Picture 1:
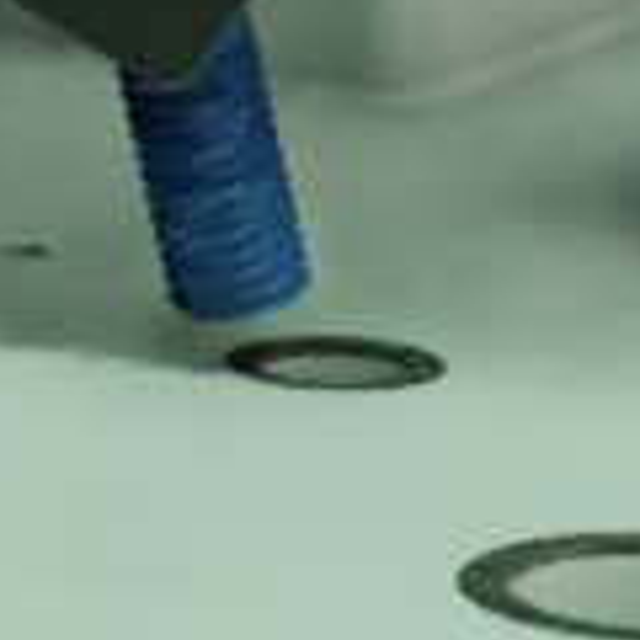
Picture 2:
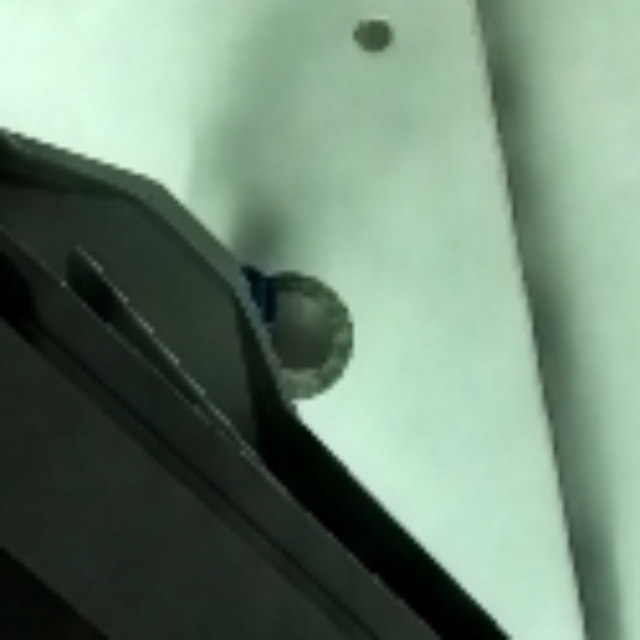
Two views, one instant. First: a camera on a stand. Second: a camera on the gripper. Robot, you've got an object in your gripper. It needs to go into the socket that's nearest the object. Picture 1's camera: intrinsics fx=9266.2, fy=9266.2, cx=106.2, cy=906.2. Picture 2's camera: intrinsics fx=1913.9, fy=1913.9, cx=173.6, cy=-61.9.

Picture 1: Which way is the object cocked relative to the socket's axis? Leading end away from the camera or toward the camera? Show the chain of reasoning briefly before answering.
If it were straight, the object would be seen about 76° from end-on
It's seen about 64° from end-on
Its tail end leans 76 - 64 = 12° toward the camera, so its leading end points away from the camera
=> away
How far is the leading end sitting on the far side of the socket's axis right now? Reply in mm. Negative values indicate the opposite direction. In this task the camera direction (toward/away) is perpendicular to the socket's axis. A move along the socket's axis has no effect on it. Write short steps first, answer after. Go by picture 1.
Leading end at [241, 291], socket at [335, 363]
Gap along the axis ≈ 4.4 mm
Pushed straight in, it lands at [239, 366]
Its miss has a component of 6.9 px toward the camera
Scale that way ≈ 4.26 px/mm
Offset = 6.9 / 4.26 = 1.6 mm
=> -1.6
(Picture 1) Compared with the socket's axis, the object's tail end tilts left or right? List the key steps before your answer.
Leading end at [241, 291]
10 mm back along its center line: [203, 136]
If it were straight, that would be at [247, 119]
The difference has a component of 43.2 px left
At about 17.72 px/mm, that's 43.2 / 17.72 = 2.4 mm
Its tail end leans asin(2.4 / 10) = 14° that way, so its leading end points right
=> left
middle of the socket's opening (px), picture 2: [290, 337]
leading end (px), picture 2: [240, 305]
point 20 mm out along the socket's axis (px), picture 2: [274, 356]
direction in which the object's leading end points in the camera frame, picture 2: [0.44, 0.17, 0.88]
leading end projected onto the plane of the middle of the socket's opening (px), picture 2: [244, 302]
